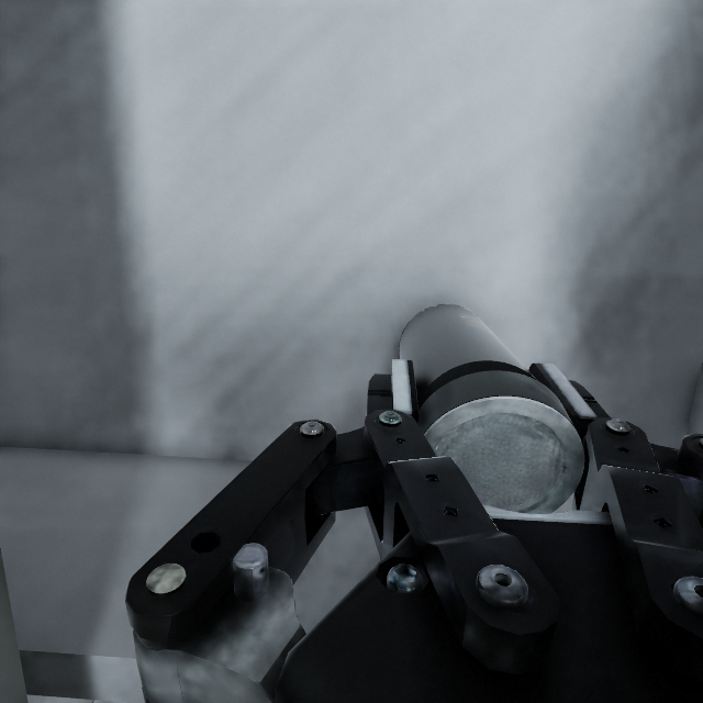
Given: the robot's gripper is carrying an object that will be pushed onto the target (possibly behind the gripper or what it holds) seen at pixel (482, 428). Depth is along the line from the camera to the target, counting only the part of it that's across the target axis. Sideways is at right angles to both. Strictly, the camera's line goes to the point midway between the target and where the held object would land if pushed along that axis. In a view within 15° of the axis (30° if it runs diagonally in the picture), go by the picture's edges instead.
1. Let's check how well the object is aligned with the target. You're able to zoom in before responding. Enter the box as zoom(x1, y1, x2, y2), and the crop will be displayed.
zoom(350, 260, 670, 580)
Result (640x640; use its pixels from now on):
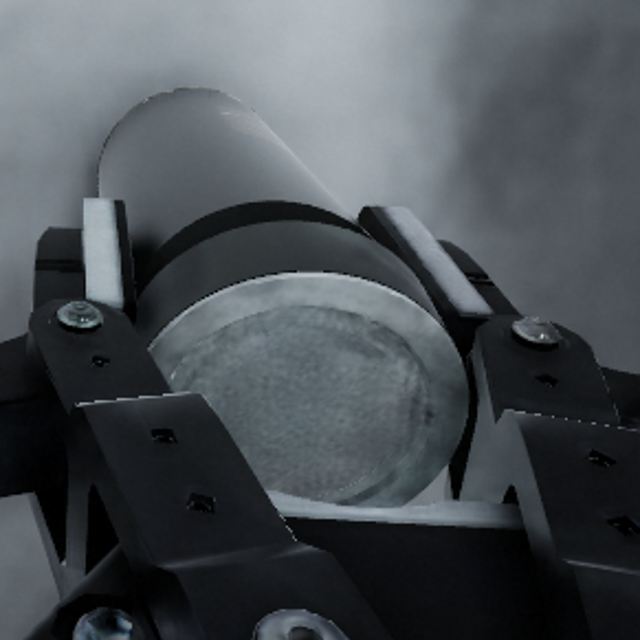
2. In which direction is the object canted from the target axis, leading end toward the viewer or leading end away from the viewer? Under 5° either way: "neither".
toward
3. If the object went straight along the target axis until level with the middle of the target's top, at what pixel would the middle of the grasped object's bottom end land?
x=260, y=322
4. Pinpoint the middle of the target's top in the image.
x=264, y=336
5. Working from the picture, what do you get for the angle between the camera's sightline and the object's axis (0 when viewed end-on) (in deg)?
37°
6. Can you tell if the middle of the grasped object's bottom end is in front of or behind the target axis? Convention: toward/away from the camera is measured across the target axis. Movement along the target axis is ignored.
in front
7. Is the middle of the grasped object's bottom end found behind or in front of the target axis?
in front
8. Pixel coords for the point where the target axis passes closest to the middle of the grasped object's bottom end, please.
x=279, y=369
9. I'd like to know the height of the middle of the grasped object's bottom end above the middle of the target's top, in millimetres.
10.8 mm
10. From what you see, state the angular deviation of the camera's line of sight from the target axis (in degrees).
26°
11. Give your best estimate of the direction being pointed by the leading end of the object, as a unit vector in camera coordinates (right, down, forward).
[0.07, -0.44, 0.89]
